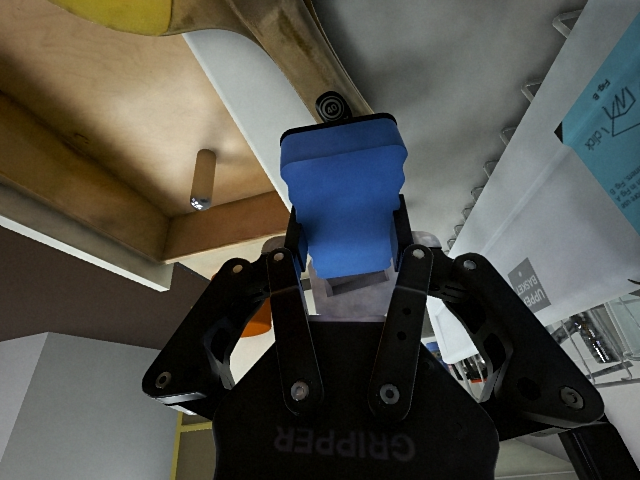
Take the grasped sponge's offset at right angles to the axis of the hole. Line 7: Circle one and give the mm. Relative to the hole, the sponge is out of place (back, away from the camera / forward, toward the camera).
Forward, toward the camera, 2.5 mm
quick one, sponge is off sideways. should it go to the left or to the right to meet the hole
to the left
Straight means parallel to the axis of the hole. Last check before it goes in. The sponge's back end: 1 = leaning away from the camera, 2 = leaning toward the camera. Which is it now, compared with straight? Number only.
1
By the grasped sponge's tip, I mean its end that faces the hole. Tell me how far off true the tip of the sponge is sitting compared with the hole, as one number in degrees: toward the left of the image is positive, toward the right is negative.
8°
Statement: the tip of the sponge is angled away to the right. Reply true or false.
false
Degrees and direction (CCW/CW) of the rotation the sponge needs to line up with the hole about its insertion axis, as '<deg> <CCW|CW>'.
5 CCW
